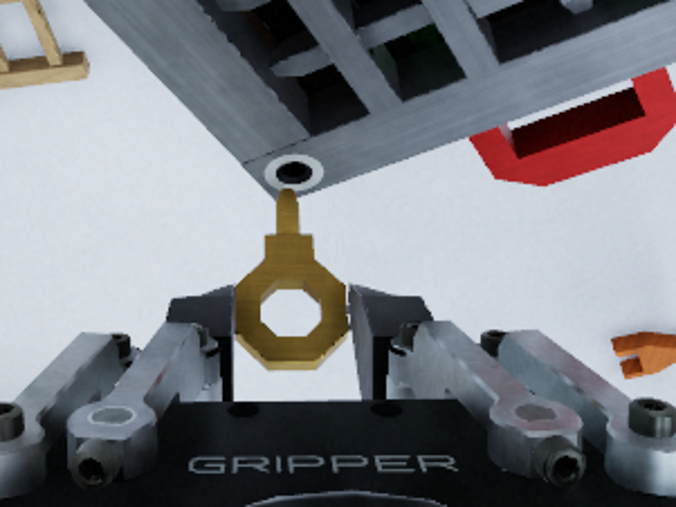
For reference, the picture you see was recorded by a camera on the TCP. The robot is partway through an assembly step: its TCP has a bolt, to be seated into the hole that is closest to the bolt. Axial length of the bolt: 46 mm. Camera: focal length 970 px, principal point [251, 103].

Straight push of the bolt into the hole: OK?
Not yet. Swing the bolt's tail end 8° to the near side, pivoting on its leading end. Shift the bolt 2.1 mm right and 2.8 mm to the near side. Then slide it straight in.
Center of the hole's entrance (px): [294, 173]
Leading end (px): [286, 190]
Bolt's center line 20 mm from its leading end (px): [289, 263]
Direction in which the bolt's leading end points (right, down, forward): [-0.01, -0.82, 0.57]
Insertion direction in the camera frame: [-0.02, -0.74, 0.67]
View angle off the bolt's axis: 61°
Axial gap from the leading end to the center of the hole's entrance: 3.3 mm
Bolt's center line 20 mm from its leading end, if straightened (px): [290, 257]
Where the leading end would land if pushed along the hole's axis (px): [286, 180]
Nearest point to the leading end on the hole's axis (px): [294, 183]
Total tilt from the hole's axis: 8°
